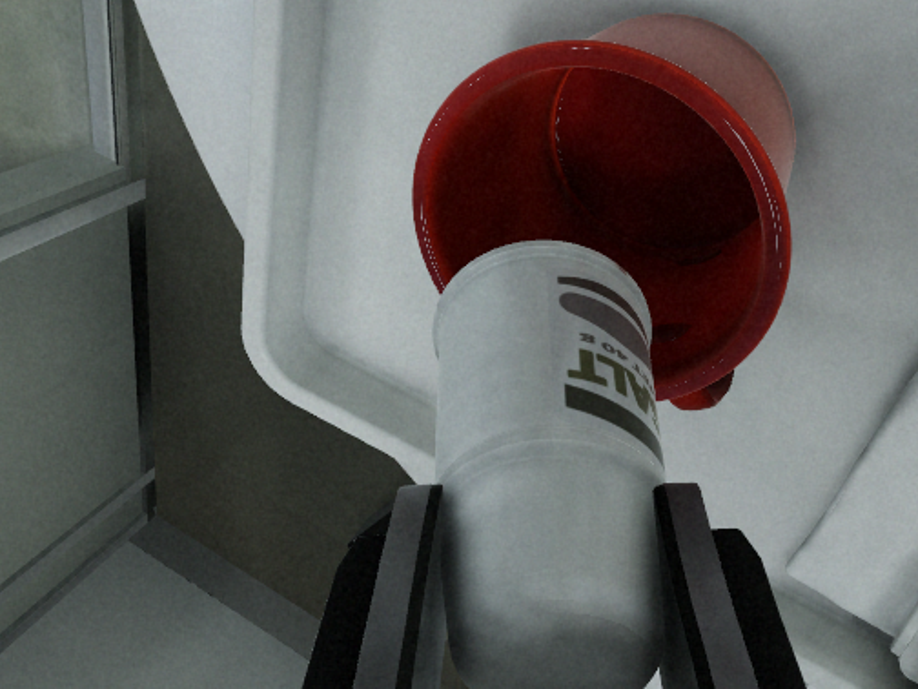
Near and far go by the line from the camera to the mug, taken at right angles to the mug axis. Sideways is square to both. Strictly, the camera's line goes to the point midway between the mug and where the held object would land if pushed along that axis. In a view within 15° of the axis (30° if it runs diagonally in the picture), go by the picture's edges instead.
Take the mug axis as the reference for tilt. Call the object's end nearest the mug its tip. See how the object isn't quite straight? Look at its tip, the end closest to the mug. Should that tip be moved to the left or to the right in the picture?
Right
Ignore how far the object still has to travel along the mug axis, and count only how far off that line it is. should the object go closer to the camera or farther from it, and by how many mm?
closer to the camera, 8.5 mm
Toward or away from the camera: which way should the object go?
Toward the camera
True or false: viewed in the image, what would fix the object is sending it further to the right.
False
